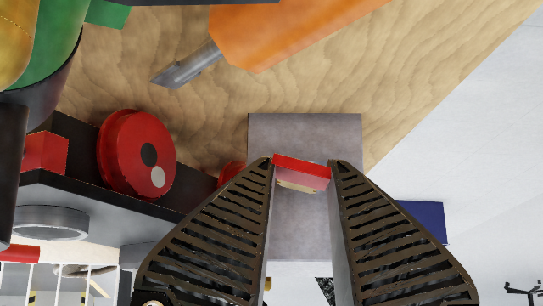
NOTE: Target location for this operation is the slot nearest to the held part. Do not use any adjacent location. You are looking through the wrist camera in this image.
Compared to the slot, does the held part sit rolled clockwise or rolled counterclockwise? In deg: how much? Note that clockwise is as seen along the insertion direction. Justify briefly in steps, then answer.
Across its leading end, its midline runs from [279, 181] to [314, 190]
Matched to the slot, that would run from [278, 186] to [314, 186]
So it's rolled about 14° clockwise
=> Clockwise, 14 degrees
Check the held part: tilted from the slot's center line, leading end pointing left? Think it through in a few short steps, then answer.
Leading end at [296, 186]
20 mm back along its center line: [300, 172]
If it were straight, that would be at [298, 165]
The difference has a component of 2.8 px right
At about 3.7 px/mm, that's 2.8 / 3.7 = 0.8 mm
Its rear end leans asin(0.8 / 20) = 2° that way, so its leading end points left
=> Yes
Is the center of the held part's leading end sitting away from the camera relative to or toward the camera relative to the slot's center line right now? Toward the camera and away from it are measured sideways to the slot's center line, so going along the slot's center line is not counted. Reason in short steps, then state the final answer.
Leading end at [296, 186], slot at [301, 168]
Gap along the axis ≈ 9.7 mm
Pushed straight in, it lands at [296, 194]
Its miss has a component of 26.5 px toward the camera
Scale that way ≈ 3.02 px/mm
Offset = 26.5 / 3.02 = 8.8 mm
=> Toward
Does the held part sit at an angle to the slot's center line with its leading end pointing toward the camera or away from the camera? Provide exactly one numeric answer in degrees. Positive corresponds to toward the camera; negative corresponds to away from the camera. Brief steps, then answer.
Leading end at [296, 186]
20 mm back along its center line: [300, 172]
If it were straight, that would be at [298, 165]
The difference has a component of 6.3 px toward the camera
At about 3.52 px/mm, that's 6.3 / 3.52 = 1.8 mm
Its rear end leans asin(1.8 / 20) = 5° that way, so its leading end points away from the camera
=> -5
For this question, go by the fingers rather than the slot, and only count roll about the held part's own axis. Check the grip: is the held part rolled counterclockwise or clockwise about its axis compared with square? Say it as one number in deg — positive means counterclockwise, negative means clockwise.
-13
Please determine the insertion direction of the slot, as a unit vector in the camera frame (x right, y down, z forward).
[0.02, 0.33, 0.94]
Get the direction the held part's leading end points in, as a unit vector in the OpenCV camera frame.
[-0.01, 0.24, 0.97]
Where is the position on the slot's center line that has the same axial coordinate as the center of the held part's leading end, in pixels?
[302, 159]
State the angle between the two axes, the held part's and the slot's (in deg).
6 degrees
